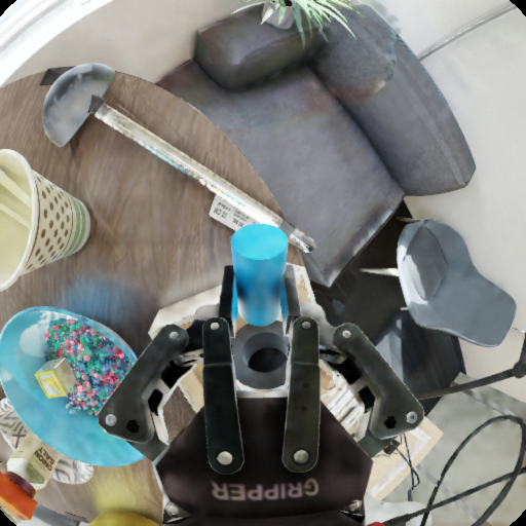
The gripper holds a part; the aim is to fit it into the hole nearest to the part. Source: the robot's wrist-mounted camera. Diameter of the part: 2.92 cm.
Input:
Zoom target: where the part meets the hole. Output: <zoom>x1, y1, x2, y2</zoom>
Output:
<zoom>130, 200, 370, 440</zoom>
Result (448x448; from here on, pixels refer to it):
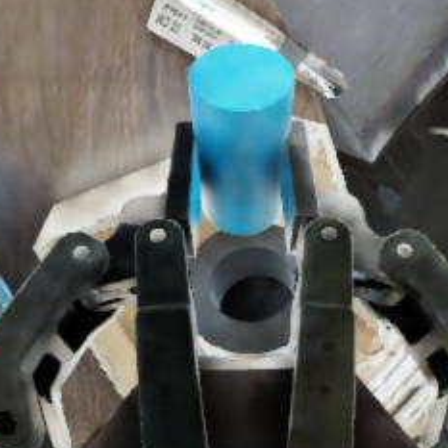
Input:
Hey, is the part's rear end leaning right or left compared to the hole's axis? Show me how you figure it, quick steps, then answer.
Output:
Leading end at (242, 202)
50 mm back along its center line: (241, 99)
If it were straight, that would be at (221, 98)
The difference has a component of 19.3 px right
At about 3.49 px/mm, that's 19.3 / 3.49 = 5.5 mm
Its rear end leans asin(5.5 / 50) = 6° that way, so its leading end points left
Answer: Right
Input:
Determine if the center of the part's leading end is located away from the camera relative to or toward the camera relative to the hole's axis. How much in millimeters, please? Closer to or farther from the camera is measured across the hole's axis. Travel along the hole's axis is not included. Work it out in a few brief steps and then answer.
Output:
Leading end at (242, 202), hole at (251, 283)
Gap along the axis ≈ 29.5 mm
Pushed straight in, it lands at (250, 244)
Its miss has a component of 38.2 px away from the camera
Scale that way ≈ 2.13 px/mm
Offset = 38.2 / 2.13 = 17.9 mm
Answer: Away, 17.9 mm
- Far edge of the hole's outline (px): (243, 247)
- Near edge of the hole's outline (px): (259, 320)
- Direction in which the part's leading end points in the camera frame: [0.00, 0.72, 0.69]
